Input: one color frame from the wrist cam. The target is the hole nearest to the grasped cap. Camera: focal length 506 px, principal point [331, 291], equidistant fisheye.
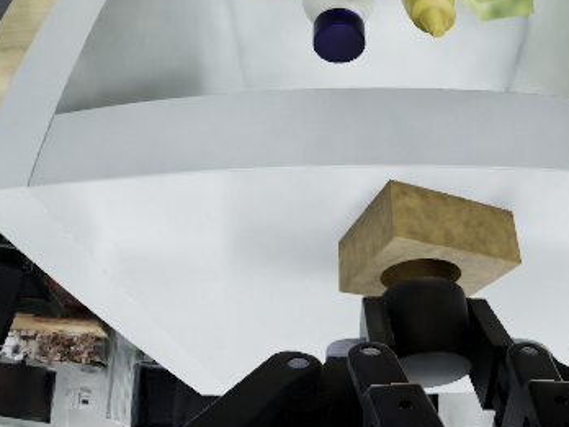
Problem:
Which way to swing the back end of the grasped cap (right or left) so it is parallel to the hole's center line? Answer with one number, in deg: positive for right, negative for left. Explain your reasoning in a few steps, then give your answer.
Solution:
Leading end at [422, 301]
20 mm back along its center line: [426, 353]
If it were straight, that would be at [425, 357]
The difference has a component of 1.2 px right
At about 3.05 px/mm, that's 1.2 / 3.05 = 0.4 mm
Its back end leans asin(0.4 / 20) = 1° that way, so its leading end points left
Answer: -1

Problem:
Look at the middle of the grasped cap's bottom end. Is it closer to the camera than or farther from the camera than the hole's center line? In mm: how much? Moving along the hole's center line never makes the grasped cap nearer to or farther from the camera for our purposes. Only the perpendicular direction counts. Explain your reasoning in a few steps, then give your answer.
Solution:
Leading end at [422, 301], hole at [420, 277]
Gap along the axis ≈ 15.5 mm
Pushed straight in, it lands at [419, 260]
Its miss has a component of 16.2 px closer to the camera
Scale that way ≈ 1.15 px/mm
Offset = 16.2 / 1.15 = 14.1 mm
Answer: 14.1 mm closer

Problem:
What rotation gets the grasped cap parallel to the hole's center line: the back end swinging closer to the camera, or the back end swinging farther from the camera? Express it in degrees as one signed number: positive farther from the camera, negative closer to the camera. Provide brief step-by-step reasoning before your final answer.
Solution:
Leading end at [422, 301]
20 mm back along its center line: [426, 353]
If it were straight, that would be at [425, 357]
The difference has a component of 3.0 px closer to the camera
At about 0.8 px/mm, that's 3.0 / 0.8 = 3.8 mm
Its back end leans asin(3.8 / 20) = 11° that way, so its leading end points farther from the camera
Answer: 11

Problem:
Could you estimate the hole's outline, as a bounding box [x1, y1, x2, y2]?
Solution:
[380, 258, 461, 293]

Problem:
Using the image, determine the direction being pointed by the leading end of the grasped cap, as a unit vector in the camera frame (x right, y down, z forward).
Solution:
[0.02, -0.83, 0.56]

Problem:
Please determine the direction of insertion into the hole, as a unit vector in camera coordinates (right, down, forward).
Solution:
[0.00, -0.92, 0.39]
